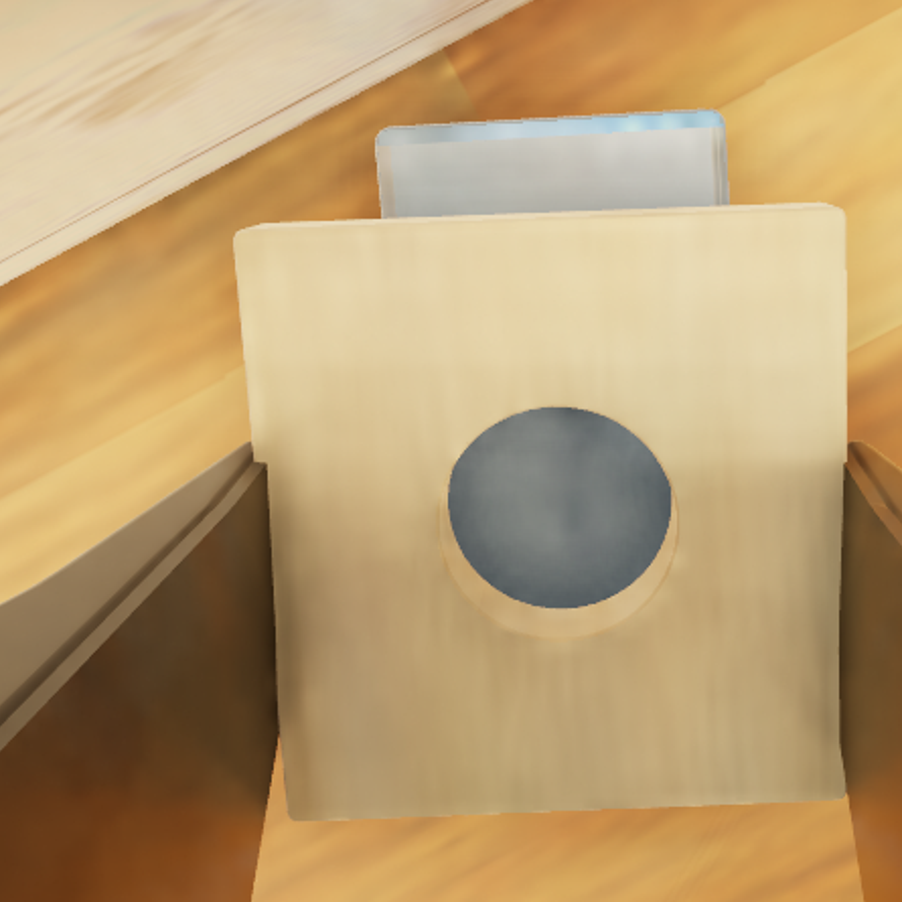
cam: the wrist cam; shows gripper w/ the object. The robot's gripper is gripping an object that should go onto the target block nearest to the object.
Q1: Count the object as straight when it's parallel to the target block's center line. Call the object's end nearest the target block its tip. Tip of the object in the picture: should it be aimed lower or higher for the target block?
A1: lower
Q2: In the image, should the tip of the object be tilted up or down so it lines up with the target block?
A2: down
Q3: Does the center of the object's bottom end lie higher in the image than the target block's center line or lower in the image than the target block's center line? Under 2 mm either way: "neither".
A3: neither
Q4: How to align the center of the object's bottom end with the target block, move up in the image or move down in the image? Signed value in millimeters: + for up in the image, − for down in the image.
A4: -0.4
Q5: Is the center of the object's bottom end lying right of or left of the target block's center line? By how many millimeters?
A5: Left, 0.9 mm
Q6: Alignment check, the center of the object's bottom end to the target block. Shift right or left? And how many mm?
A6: Right, 0.9 mm
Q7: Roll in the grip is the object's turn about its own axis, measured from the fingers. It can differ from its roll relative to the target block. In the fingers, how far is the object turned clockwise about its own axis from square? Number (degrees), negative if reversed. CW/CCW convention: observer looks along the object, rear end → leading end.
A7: -2.0
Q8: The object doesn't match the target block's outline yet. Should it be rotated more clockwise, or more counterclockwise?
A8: It should be rotated more counterclockwise.
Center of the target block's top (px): (574, 476)
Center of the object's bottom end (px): (558, 502)
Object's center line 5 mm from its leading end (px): (556, 516)
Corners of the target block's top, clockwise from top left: (367, 128), (725, 106), (762, 795), (434, 818)
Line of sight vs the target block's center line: 9.2°
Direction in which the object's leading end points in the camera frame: [-0.06, -0.24, 0.97]
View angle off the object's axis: 12.4°
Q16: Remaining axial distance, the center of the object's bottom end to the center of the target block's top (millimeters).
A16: Unclear when looking along the axis: about 12 to 28 mm. A side view would help.
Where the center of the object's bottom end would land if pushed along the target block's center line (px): (564, 472)
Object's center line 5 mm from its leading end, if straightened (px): (555, 513)
